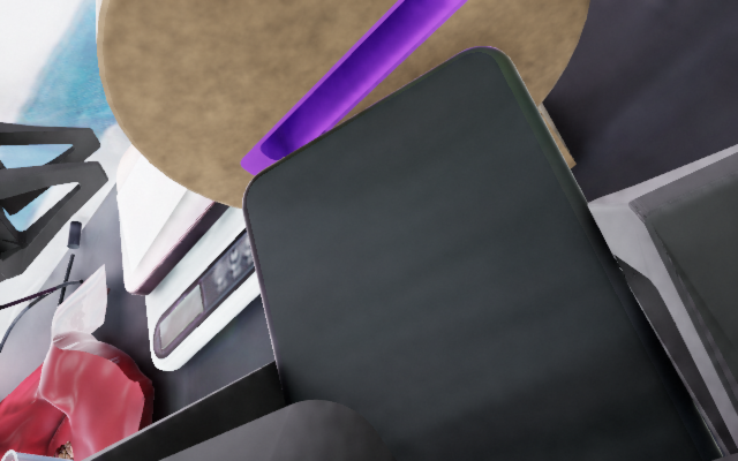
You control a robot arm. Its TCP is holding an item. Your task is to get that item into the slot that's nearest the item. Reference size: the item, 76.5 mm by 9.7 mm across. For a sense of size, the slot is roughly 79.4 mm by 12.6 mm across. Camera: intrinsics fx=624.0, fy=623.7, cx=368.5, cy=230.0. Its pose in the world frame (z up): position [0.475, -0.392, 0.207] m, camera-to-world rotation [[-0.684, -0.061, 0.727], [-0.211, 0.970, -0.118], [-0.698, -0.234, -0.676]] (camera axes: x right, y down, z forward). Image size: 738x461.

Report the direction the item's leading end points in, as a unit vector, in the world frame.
[0.58, -0.81, 0.08]
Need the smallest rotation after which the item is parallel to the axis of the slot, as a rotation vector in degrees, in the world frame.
[4, 3, 2]
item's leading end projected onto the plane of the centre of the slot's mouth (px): [344, 68]
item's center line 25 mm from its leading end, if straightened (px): [387, 197]
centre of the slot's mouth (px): [360, 71]
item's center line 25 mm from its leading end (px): [391, 201]
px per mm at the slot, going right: 3.7
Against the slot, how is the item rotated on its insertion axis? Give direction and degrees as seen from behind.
Clockwise 15°
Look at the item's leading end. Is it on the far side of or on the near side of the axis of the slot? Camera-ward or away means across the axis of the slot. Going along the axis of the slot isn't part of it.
near side
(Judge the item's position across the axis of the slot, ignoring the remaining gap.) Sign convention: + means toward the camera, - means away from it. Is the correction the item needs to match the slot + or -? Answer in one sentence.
The correction is -.
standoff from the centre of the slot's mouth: 19.0 mm
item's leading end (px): [361, 119]
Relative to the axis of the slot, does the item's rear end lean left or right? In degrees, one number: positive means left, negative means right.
-1
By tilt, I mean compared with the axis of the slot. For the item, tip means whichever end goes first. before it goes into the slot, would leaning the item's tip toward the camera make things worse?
yes
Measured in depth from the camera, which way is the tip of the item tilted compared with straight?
Toward the camera
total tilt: 5°
